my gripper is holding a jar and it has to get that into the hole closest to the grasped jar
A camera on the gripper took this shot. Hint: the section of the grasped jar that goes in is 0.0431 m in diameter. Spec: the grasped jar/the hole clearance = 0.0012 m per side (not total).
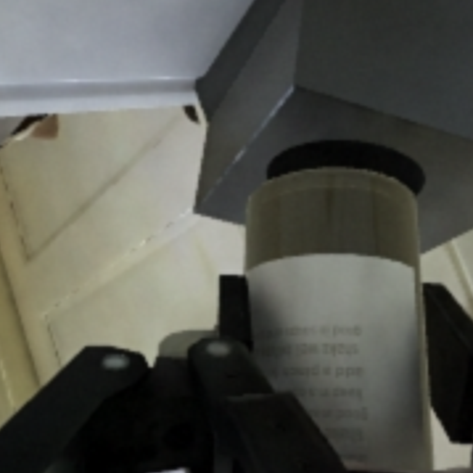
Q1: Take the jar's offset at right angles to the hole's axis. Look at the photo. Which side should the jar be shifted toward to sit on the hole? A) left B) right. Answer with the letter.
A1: B

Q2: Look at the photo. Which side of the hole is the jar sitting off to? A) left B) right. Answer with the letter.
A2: A

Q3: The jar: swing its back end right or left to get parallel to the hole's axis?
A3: left

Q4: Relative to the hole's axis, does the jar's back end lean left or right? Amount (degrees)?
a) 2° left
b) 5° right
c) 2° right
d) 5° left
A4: b

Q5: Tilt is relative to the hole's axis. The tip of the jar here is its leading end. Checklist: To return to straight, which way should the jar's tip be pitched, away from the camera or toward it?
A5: The tip should be pitched 2° away from the camera.

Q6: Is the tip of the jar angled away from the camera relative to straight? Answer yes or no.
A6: no

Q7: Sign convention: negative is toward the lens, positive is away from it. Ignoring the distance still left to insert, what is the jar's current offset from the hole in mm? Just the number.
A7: -19

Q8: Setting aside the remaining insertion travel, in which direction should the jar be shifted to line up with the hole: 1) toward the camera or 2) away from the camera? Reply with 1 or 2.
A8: 2

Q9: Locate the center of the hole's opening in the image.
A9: [343, 179]

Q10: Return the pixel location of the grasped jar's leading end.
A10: [329, 200]

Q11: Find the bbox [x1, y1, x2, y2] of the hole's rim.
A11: [266, 139, 424, 212]

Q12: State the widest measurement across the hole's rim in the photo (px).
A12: 158

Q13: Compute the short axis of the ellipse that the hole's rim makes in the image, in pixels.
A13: 72

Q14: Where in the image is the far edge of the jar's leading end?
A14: [327, 229]

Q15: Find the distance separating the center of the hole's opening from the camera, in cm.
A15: 20.2 cm

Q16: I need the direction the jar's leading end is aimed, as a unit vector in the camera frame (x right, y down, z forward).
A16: [0.05, -0.94, 0.35]

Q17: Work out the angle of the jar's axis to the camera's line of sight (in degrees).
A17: 67

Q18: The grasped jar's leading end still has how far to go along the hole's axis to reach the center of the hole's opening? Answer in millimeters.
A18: 16 mm

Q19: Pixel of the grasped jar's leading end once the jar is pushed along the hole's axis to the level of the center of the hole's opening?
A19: [333, 147]
